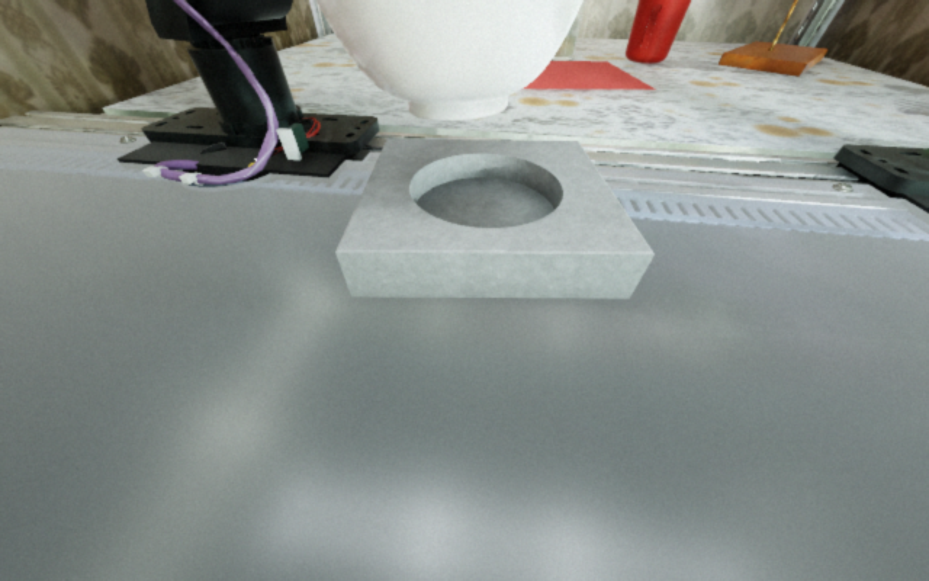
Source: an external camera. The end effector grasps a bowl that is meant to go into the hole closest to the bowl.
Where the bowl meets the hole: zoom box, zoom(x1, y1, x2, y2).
zoom(290, 0, 690, 400)
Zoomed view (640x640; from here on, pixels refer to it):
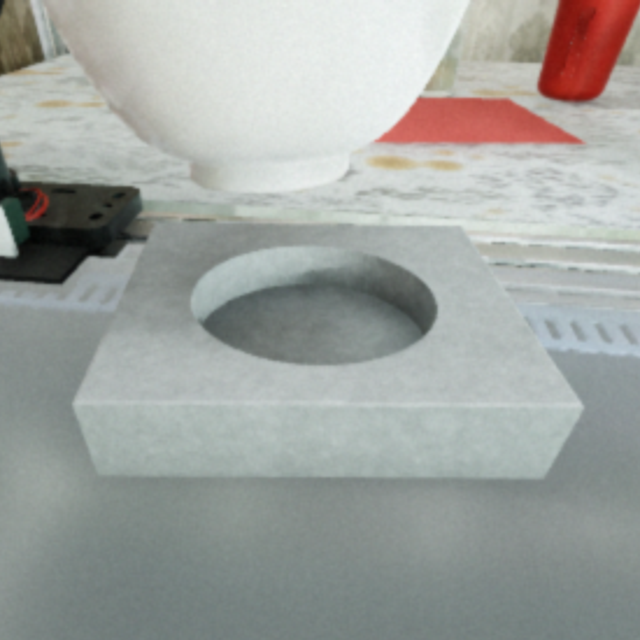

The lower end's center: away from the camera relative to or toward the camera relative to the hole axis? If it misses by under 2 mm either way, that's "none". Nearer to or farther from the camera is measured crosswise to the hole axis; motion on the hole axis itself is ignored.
away

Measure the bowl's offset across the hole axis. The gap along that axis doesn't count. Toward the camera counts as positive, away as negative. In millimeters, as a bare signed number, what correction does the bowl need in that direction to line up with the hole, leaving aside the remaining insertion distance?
12

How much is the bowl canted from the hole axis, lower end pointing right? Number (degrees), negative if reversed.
3

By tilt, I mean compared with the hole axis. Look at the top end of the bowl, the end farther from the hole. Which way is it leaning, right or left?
Left

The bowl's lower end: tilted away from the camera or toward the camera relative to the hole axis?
toward
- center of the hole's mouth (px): [313, 295]
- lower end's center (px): [269, 172]
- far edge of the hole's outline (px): [311, 246]
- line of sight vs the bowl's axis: 78°
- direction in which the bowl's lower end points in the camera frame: [0.04, 0.74, 0.67]
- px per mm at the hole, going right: 2.8
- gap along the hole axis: 35 mm
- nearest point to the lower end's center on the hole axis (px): [320, 185]
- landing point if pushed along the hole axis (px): [269, 279]
